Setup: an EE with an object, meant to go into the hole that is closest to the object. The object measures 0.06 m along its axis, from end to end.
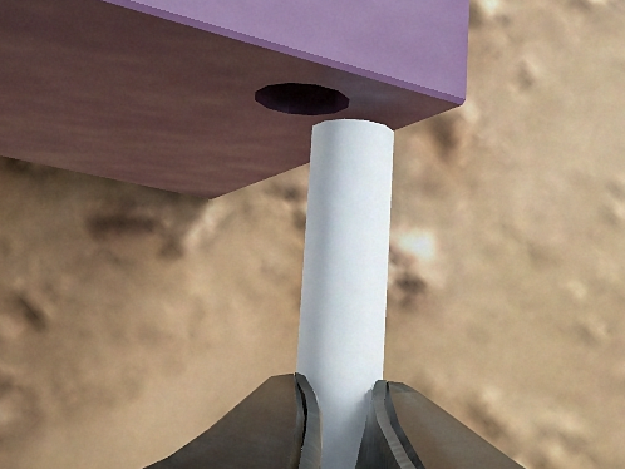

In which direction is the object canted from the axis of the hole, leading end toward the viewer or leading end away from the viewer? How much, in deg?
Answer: 0°
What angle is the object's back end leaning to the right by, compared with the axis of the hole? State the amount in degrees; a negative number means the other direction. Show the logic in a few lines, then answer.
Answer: Leading end at x=352, y=132
30 mm back along its center line: x=334, y=453
If it were straight, that would be at x=332, y=452
The difference has a component of 2.3 px to the right
At about 11.25 px/mm, that's 2.3 / 11.25 = 0.2 mm
Its back end leans asin(0.2 / 30) = 0° that way
So: 0
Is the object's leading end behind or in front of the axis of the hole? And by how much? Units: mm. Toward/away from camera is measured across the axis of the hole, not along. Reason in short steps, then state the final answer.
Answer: Leading end at x=352, y=132, hole at x=301, y=99
Gap along the axis ≈ 2.8 mm
Pushed straight in, it lands at x=354, y=104
Its miss has a component of 1.1 px away from the viewer
Scale that way ≈ 3.41 px/mm
Offset = 1.1 / 3.41 = 0.3 mm
So: behind, 0.3 mm
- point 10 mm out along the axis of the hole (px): x=294, y=199
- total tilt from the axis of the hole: 0°
